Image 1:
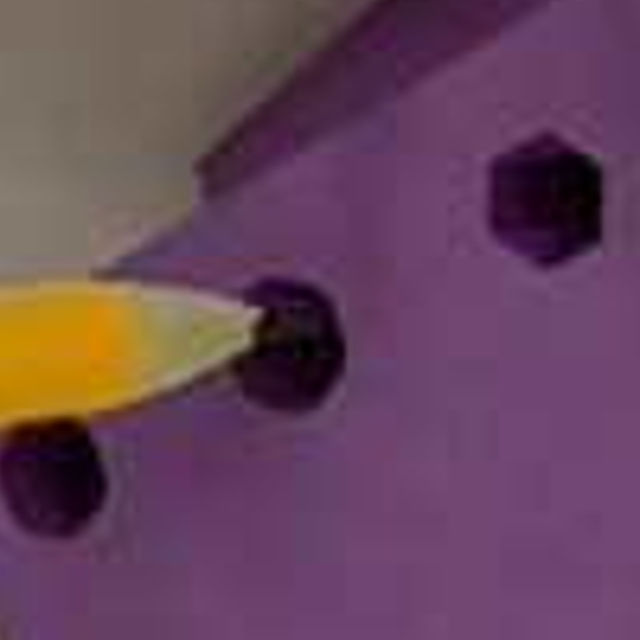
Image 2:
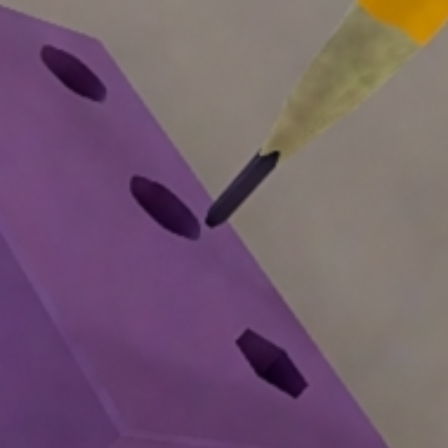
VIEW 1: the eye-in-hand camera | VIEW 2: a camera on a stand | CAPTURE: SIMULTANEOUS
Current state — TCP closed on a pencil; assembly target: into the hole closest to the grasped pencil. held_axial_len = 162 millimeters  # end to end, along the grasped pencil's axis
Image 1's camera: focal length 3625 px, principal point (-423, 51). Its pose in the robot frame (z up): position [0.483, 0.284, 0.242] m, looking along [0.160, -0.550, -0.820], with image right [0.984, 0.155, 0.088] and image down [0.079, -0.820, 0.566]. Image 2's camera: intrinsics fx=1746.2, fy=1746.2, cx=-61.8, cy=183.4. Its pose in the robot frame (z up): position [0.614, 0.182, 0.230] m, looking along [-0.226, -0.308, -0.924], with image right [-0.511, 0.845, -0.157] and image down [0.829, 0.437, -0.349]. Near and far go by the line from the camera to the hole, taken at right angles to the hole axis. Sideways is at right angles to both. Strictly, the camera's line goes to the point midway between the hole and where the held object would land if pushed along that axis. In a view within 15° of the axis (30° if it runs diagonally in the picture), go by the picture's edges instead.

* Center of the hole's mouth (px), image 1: (284, 345)
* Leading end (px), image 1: (326, 313)
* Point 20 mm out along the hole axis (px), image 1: (108, 371)
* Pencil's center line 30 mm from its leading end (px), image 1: (51, 351)
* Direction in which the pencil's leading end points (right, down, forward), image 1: [0.67, -0.02, 0.74]
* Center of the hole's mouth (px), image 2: (165, 207)
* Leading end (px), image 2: (208, 225)
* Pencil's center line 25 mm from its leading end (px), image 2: (382, 29)
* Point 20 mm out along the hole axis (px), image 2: (296, 55)
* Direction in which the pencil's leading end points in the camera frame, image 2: [-0.56, 0.71, 0.43]
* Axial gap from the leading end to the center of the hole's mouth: 3 mm
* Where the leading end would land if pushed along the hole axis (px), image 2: (190, 244)
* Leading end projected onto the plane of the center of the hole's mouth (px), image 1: (348, 310)
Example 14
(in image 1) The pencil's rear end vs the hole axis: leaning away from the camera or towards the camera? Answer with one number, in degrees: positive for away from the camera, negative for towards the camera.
-0.3
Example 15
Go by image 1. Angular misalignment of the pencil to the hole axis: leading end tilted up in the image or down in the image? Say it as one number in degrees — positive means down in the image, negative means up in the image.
-0.1
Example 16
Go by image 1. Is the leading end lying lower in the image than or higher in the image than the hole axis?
Higher
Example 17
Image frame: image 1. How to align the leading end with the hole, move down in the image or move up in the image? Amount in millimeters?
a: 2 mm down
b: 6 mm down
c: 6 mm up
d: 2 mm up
a
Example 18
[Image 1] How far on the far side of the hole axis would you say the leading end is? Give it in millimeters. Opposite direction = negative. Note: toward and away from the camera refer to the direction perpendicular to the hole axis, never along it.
-5
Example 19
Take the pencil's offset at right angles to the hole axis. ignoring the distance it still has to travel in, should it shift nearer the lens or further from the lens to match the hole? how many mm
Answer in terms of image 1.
further from the lens, 5 mm
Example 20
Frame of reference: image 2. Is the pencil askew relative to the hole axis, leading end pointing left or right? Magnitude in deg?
Left, 0.1°
